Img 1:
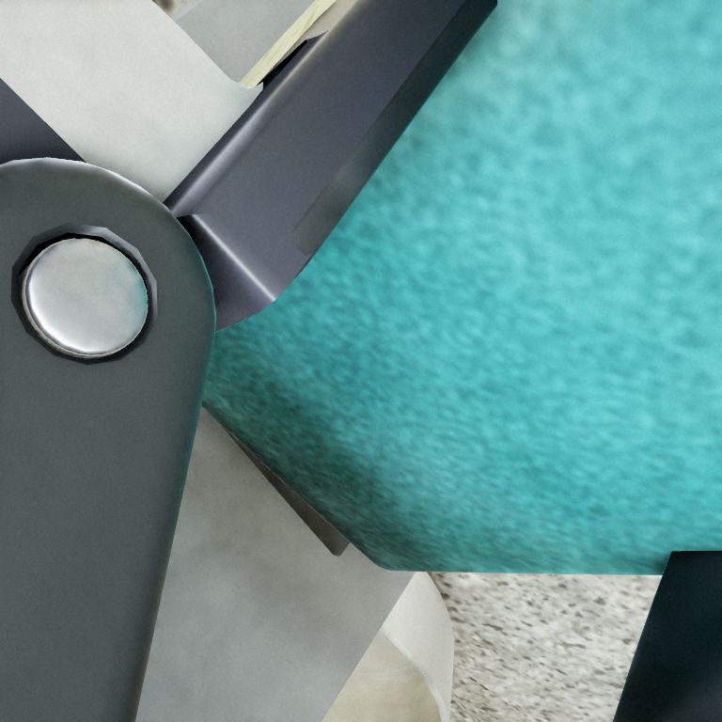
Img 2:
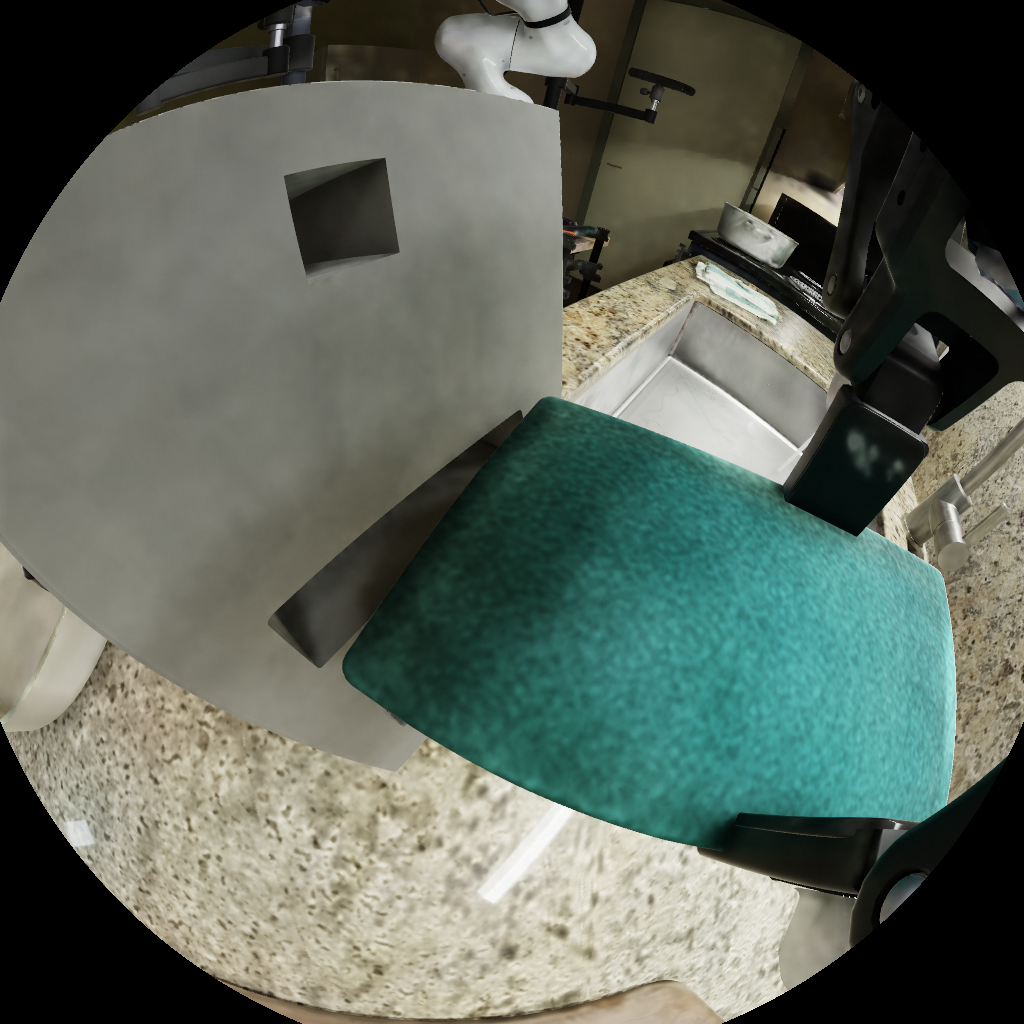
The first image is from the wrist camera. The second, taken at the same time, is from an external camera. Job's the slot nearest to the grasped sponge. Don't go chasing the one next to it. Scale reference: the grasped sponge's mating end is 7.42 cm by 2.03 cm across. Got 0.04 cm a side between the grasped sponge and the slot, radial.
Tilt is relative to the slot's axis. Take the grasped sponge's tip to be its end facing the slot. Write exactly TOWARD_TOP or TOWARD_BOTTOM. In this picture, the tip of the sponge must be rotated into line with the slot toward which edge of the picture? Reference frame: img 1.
TOWARD_TOP
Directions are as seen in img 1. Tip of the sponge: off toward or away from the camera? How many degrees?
Away, 3°
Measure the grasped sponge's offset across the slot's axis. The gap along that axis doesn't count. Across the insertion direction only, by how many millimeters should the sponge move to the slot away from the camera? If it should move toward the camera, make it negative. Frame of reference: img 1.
+5 mm
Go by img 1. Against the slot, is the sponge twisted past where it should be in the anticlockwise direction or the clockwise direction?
anticlockwise
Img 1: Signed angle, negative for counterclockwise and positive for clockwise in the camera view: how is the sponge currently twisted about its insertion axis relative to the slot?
-3°
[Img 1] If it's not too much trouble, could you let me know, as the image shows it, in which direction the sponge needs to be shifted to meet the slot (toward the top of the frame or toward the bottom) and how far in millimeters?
Toward the top of the frame, 2 mm
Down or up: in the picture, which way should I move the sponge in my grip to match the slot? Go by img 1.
up
